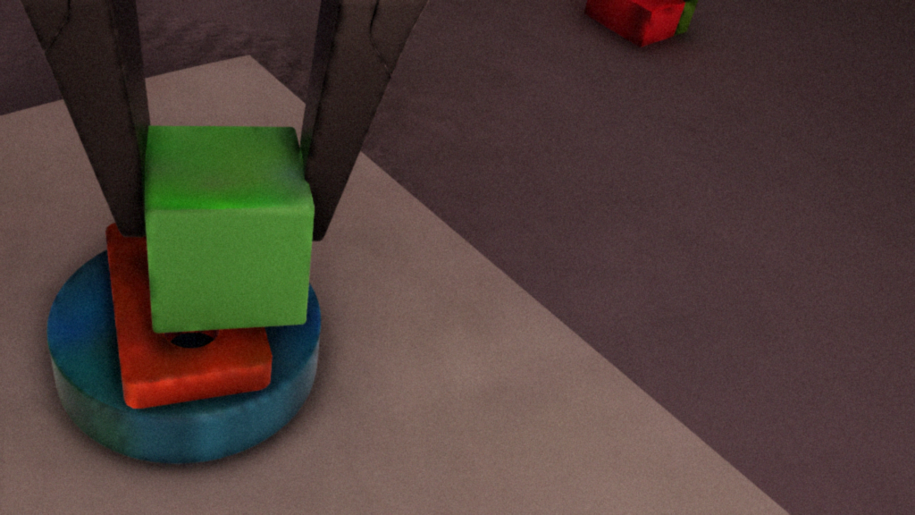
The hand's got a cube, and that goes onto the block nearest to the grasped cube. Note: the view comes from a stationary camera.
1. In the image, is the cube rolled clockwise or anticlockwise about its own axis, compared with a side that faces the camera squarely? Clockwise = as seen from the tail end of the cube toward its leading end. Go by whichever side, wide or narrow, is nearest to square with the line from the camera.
anticlockwise
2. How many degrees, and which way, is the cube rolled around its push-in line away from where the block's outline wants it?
5° clockwise.
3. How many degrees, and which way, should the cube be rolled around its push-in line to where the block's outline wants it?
5° counterclockwise.
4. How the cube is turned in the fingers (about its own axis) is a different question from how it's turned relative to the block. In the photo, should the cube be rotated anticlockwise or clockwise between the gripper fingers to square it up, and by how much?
It should be rotated 5° clockwise between the fingers.
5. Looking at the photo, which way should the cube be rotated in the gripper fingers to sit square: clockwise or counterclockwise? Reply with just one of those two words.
clockwise
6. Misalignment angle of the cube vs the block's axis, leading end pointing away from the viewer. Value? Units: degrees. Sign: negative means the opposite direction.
-4
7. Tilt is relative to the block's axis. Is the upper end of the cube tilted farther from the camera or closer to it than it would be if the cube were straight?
farther
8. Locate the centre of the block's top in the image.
(184, 288)
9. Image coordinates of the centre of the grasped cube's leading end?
(226, 283)
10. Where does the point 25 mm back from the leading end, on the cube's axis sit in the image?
(227, 173)
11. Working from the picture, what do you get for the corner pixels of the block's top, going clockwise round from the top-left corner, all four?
(103, 221), (234, 210), (276, 363), (121, 386)
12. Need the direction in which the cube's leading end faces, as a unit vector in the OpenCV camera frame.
[-0.16, 0.79, 0.60]
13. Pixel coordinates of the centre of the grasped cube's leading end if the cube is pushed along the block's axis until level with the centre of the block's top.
(226, 287)
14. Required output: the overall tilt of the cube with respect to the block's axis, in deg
4 degrees
